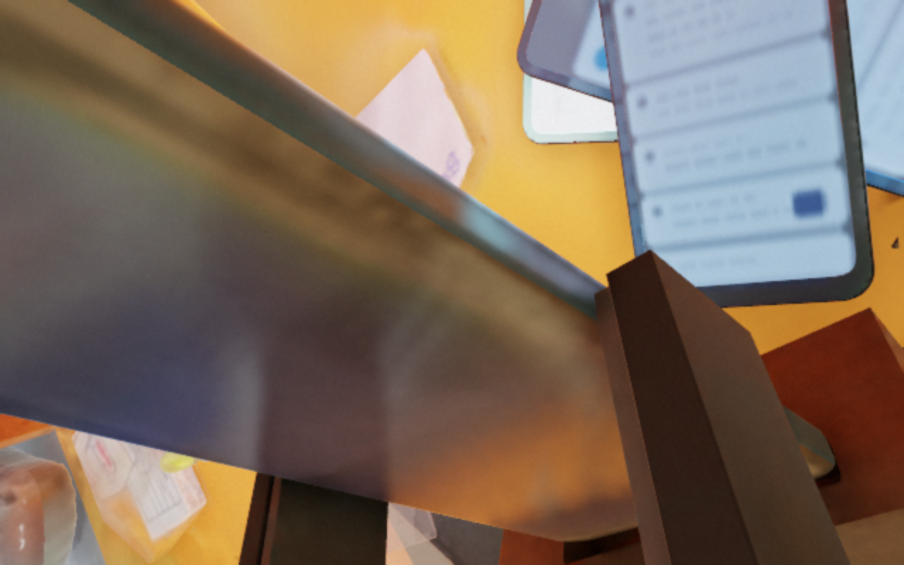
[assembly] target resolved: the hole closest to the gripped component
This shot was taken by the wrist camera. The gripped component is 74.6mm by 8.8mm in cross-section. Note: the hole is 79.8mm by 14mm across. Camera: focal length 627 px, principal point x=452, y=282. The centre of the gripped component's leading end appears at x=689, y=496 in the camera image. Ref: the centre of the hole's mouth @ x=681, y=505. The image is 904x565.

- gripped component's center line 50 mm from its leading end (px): x=572, y=453
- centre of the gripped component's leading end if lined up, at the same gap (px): x=670, y=494
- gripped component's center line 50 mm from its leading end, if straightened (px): x=562, y=381

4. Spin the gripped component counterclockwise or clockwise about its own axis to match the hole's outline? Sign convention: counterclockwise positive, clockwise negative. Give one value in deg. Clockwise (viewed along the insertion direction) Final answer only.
+1

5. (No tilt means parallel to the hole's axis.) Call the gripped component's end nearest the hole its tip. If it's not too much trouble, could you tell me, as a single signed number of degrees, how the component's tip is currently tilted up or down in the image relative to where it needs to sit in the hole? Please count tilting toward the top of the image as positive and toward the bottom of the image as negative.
+11°

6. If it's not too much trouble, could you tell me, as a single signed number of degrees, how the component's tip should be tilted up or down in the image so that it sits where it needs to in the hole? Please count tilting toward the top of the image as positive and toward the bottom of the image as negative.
-11°

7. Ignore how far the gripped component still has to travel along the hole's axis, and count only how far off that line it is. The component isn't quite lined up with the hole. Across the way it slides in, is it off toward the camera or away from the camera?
toward

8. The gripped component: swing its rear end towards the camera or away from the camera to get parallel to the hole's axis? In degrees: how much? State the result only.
away, 18°
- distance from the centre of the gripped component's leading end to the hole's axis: 6 mm
